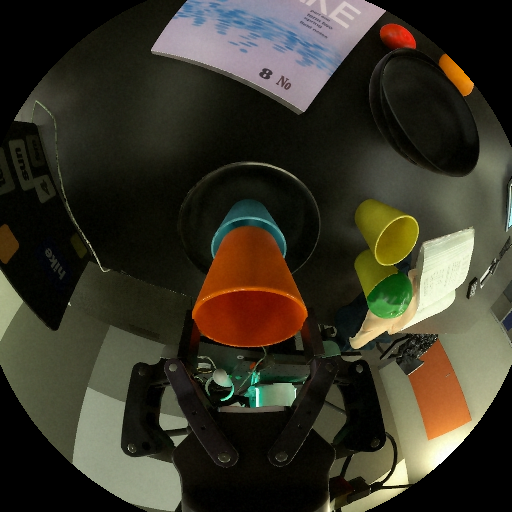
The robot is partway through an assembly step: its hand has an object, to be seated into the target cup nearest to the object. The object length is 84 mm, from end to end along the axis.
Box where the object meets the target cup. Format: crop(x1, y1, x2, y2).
crop(160, 160, 340, 340)
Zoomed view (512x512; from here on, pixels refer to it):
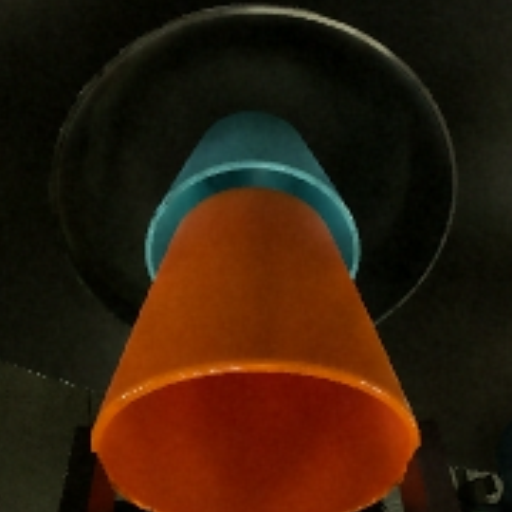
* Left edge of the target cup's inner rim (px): [151, 262]
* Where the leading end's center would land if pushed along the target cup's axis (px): [252, 243]
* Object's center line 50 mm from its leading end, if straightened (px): [253, 356]
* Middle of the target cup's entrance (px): [252, 260]
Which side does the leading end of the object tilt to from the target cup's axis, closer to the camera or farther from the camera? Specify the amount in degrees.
Closer, 3.2°
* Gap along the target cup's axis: 6.1 mm
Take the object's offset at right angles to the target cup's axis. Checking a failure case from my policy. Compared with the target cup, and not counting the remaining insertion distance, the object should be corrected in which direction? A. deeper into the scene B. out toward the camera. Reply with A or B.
A
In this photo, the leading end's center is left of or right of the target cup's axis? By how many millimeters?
Left, 0.1 mm
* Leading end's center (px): [252, 252]
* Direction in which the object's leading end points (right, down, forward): [-0.04, -0.64, 0.77]
